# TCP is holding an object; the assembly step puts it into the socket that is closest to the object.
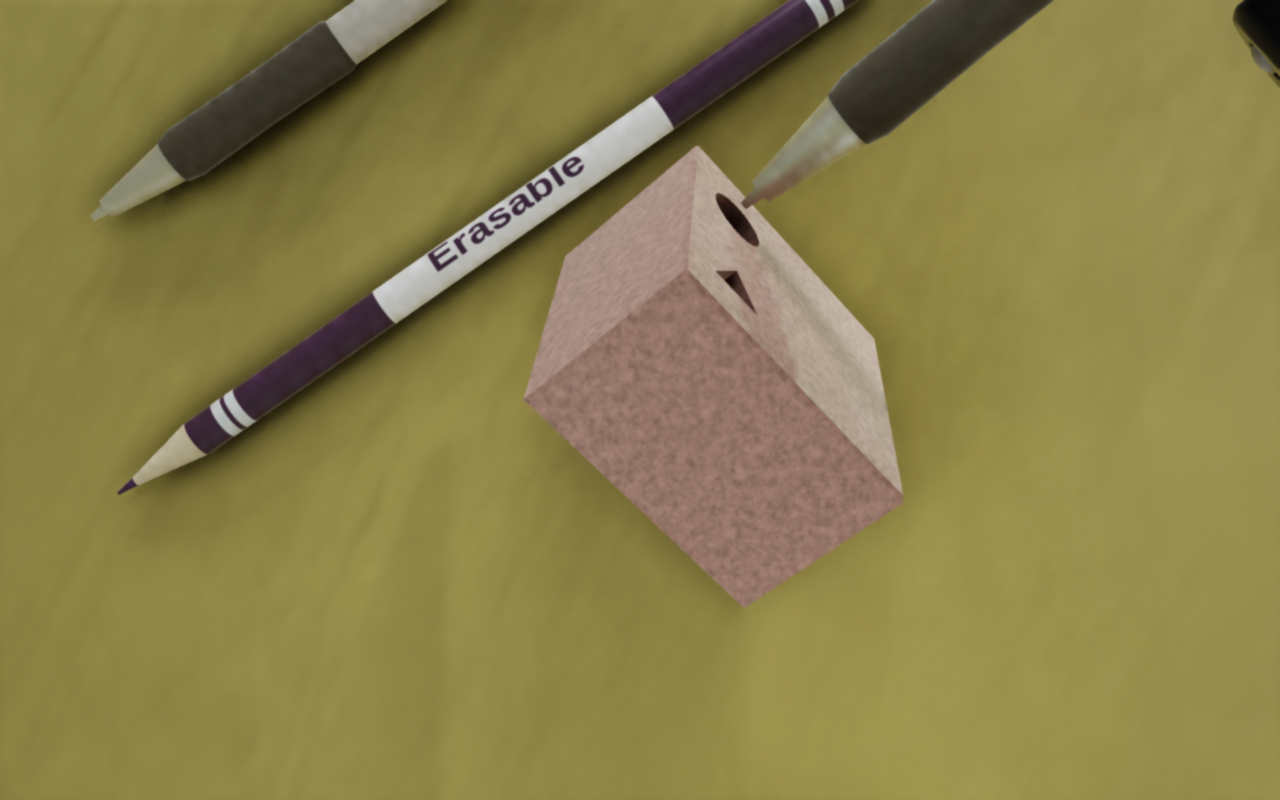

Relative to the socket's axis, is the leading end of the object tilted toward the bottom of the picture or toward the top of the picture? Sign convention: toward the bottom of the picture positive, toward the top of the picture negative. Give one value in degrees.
+1

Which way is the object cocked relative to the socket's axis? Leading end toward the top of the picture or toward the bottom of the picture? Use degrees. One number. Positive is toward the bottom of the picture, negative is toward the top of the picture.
+1

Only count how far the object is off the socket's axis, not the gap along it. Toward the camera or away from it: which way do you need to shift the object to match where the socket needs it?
Toward

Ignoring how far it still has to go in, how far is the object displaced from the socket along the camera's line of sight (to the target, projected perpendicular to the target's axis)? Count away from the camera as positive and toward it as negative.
+1.6 mm
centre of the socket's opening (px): (737, 219)
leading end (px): (743, 205)
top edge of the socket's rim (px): (716, 193)
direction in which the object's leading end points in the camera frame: [-0.73, 0.58, 0.37]
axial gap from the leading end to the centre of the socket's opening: 1.6 mm
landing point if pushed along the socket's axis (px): (735, 212)
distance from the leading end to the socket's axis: 1.8 mm
